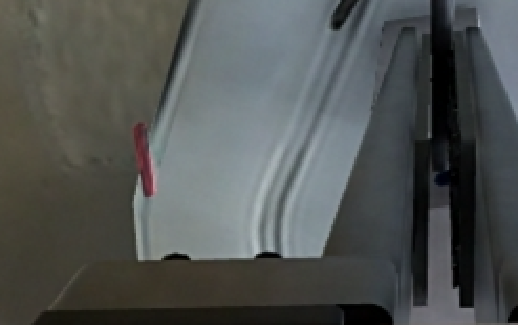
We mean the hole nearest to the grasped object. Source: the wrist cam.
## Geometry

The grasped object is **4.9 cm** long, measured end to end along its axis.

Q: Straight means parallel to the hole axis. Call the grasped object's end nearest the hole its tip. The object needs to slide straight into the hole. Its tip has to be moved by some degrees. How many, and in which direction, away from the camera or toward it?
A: 9 degrees, toward the camera.

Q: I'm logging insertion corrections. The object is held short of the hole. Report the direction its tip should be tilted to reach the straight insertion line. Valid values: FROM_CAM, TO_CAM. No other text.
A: TO_CAM

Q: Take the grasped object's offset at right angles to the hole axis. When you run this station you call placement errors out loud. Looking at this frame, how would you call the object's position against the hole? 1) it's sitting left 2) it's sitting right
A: 1

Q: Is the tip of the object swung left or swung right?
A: It's swung left.

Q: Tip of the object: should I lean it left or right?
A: Right.

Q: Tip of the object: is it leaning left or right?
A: Left.
